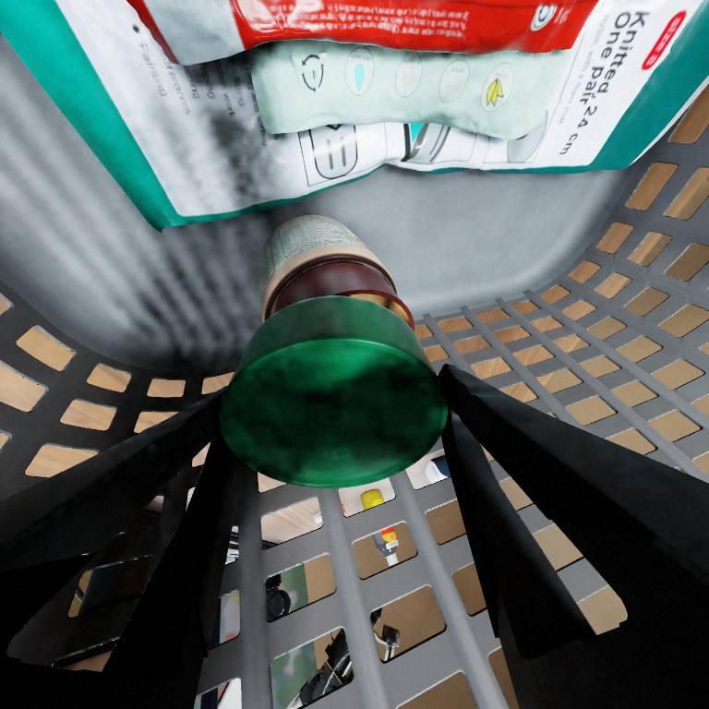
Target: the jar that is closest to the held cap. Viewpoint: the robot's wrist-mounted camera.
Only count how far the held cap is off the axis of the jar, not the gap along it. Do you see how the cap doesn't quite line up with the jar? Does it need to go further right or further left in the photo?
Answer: It needs to go further right.
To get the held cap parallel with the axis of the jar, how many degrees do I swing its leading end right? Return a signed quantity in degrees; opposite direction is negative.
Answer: -11
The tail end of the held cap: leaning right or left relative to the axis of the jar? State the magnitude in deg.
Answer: 11° left
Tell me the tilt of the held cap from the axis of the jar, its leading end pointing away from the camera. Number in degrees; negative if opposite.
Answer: +13
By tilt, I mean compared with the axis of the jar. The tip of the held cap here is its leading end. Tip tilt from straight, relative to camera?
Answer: 13° away from the camera.
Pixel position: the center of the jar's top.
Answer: (350, 353)
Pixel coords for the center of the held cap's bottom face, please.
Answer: (336, 380)
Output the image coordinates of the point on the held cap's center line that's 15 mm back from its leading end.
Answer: (337, 410)
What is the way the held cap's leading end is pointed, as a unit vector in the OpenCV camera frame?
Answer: [-0.08, -0.57, 0.82]
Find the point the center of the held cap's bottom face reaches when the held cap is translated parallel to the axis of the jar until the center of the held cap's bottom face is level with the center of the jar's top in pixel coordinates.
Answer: (329, 358)
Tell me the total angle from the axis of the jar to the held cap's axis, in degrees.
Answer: 17
